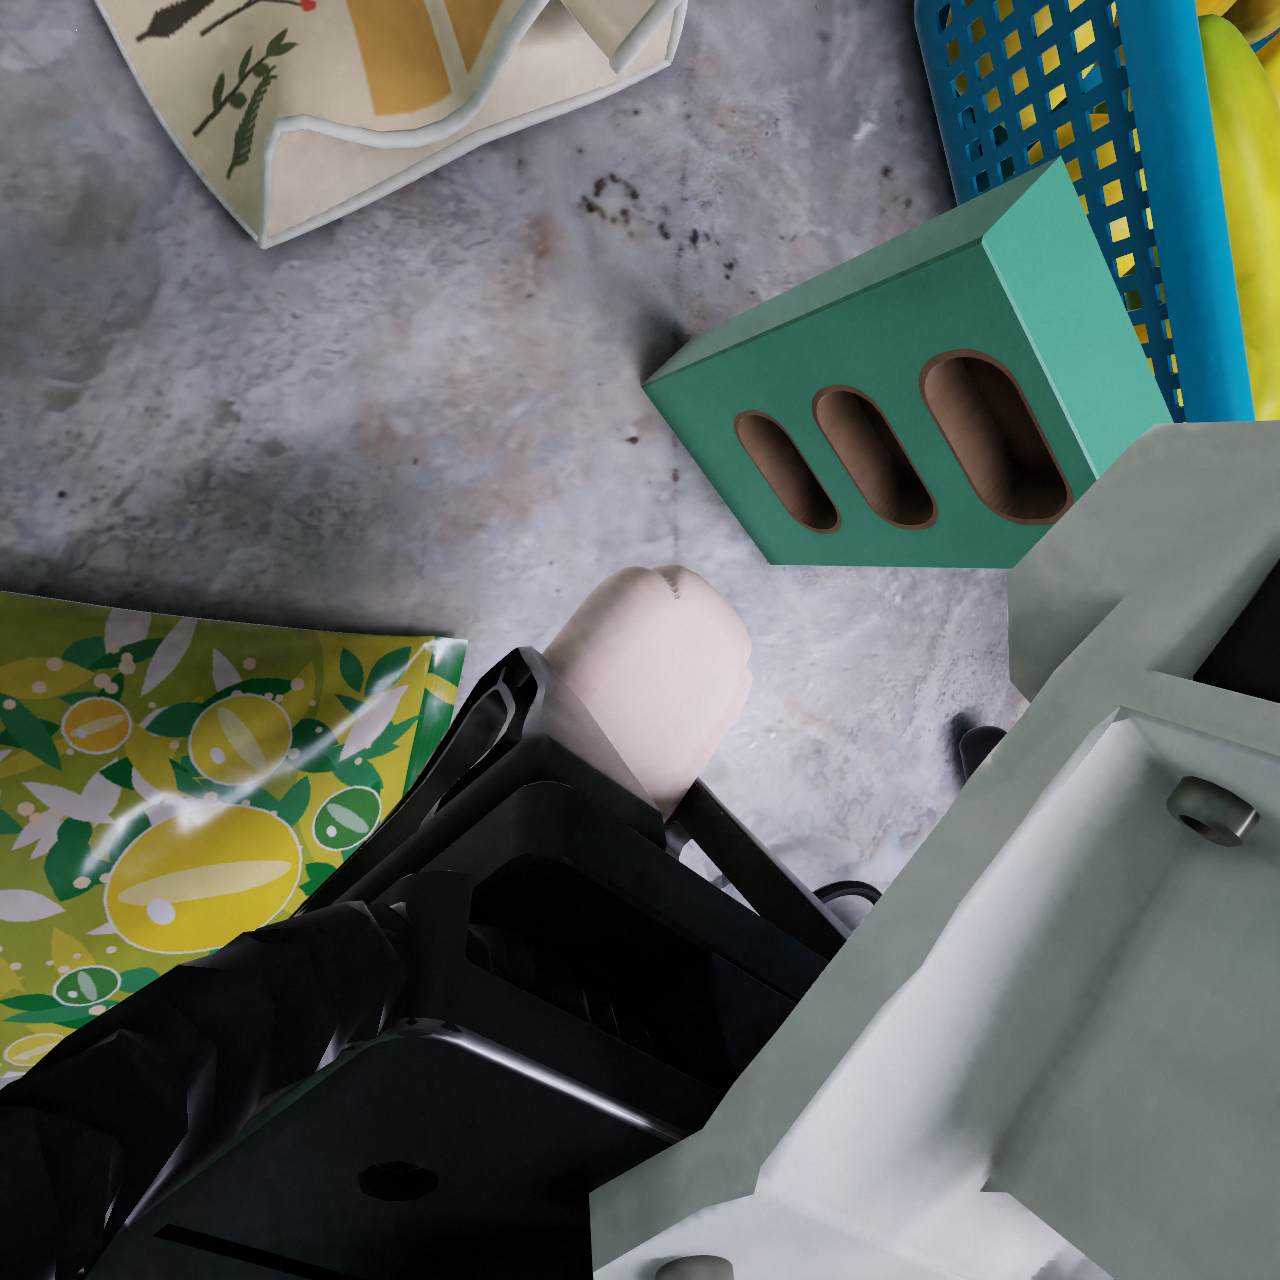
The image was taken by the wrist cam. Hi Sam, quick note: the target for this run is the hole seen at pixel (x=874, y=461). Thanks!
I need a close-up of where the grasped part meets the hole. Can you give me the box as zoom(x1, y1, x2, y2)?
zoom(500, 230, 1260, 990)
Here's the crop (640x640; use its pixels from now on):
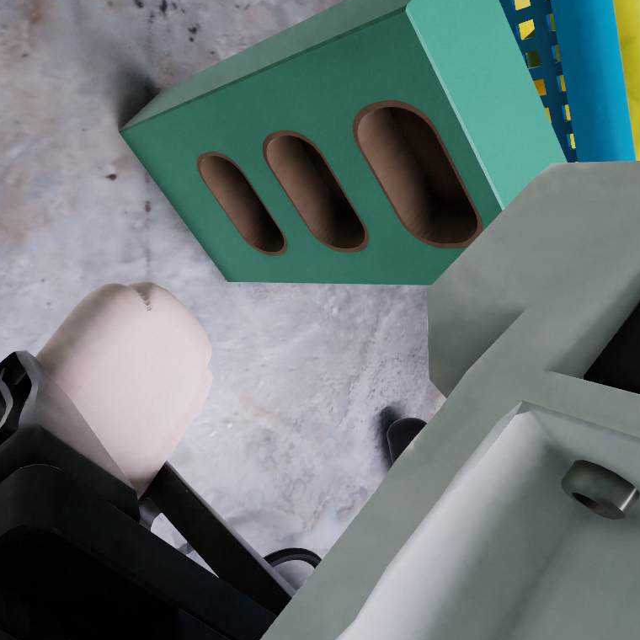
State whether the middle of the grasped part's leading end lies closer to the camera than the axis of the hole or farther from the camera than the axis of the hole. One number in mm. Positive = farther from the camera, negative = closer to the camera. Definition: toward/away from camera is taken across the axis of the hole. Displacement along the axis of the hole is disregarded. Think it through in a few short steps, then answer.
Leading end at [178, 305], hole at [315, 194]
Gap along the axis ≈ 61.2 mm
Pushed straight in, it lands at [318, 154]
Its miss has a component of 32.4 px closer to the camera
Scale that way ≈ 2.21 px/mm
Offset = 32.4 / 2.21 = 14.7 mm
=> -14.7
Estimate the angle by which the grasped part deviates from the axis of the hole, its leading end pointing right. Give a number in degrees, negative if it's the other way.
-6
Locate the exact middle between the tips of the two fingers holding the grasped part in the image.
[79, 421]
